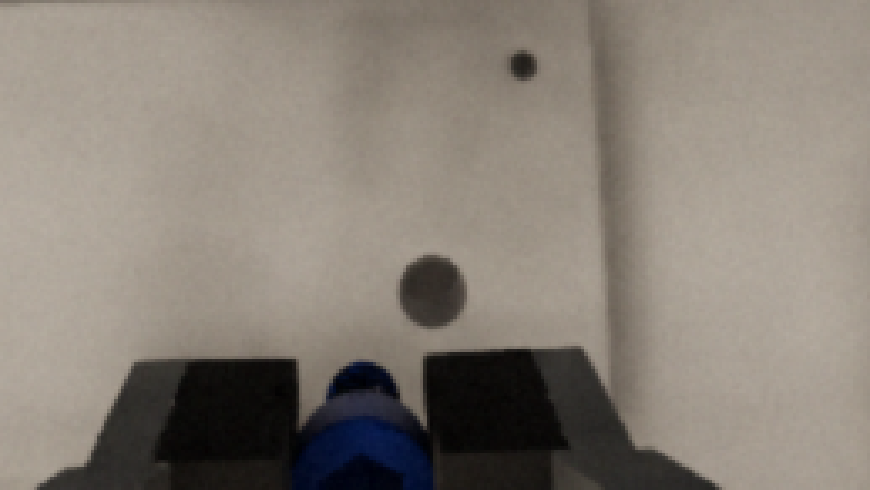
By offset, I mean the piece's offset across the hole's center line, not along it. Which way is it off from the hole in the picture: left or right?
Left

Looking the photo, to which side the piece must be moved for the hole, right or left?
Right

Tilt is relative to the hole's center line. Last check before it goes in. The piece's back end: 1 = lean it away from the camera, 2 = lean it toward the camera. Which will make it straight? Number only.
1

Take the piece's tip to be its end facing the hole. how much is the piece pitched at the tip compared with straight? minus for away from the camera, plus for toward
-9.5°

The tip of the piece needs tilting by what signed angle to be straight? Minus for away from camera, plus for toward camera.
+9.5°

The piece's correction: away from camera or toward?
Toward the camera.

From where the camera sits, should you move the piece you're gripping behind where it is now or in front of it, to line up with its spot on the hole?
In front
